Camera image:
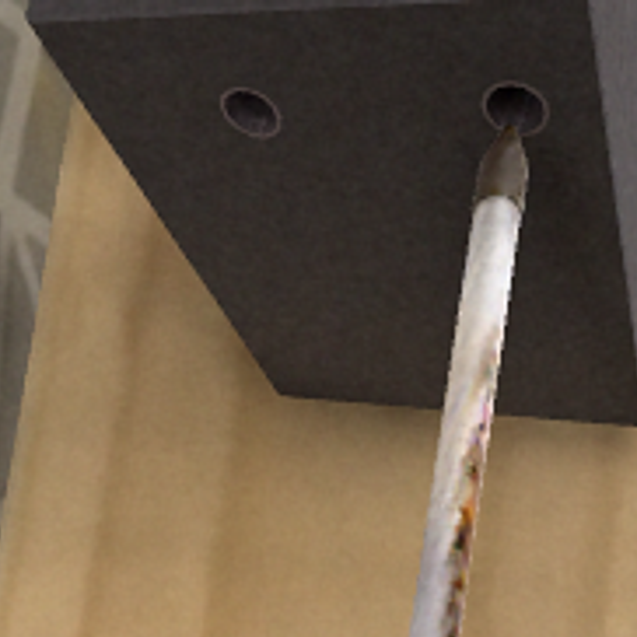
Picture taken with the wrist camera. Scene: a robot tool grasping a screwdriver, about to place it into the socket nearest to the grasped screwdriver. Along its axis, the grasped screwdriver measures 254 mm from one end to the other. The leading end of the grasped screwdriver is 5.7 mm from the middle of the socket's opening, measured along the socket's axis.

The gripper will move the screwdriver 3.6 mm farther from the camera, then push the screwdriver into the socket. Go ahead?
Not yet. Tilt the screwdriver's tail end 7° left and 15° farther from the camera, pivoting on its leading end. Then make that move, and push it straight in.
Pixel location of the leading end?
(508, 130)
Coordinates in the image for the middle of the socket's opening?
(515, 109)
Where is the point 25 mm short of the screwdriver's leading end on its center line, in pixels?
(489, 305)
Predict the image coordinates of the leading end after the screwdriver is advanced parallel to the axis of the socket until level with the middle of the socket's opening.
(522, 83)
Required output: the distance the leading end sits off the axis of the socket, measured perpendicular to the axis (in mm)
3.6
